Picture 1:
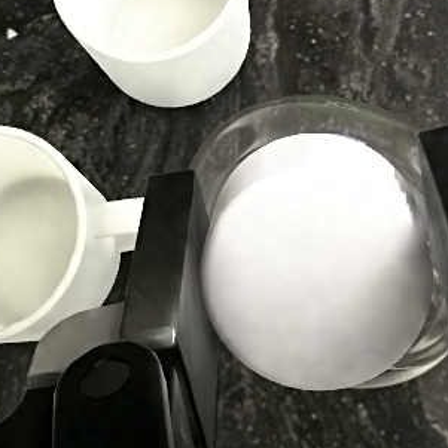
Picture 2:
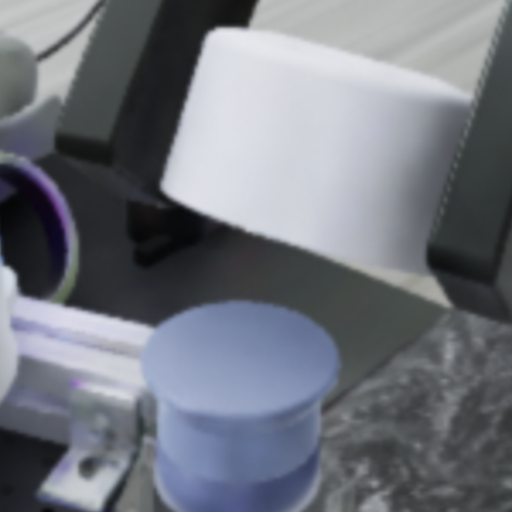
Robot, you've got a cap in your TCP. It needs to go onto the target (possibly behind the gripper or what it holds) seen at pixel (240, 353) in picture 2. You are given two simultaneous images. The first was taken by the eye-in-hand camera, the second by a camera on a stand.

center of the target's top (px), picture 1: (332, 194)
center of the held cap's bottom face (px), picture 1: (316, 235)
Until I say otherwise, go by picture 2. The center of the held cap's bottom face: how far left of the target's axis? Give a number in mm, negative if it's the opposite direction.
-6.8
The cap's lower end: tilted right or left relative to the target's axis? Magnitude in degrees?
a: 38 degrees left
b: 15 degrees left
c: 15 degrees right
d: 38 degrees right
b
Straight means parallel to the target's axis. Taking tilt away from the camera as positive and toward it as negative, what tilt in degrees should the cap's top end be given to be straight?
-23°
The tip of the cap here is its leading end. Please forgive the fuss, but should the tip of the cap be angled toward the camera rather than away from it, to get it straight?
No
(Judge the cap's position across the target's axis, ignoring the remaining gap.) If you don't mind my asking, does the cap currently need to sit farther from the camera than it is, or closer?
closer
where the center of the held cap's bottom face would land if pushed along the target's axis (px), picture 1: (315, 243)
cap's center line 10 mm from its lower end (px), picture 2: (333, 136)
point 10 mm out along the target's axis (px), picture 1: (334, 184)
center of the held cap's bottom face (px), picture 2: (307, 229)
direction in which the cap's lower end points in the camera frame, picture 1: [0.08, -0.09, 0.99]
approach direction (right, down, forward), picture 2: [-0.02, 0.94, 0.33]
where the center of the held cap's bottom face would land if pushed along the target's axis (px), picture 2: (305, 326)
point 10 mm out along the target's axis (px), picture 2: (241, 268)
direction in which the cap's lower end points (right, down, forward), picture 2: [-0.27, 0.96, -0.06]
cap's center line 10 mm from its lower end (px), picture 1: (315, 261)
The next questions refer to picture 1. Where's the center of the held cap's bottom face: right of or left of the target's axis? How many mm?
3.0 mm left
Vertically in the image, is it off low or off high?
Low
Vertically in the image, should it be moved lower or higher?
Higher
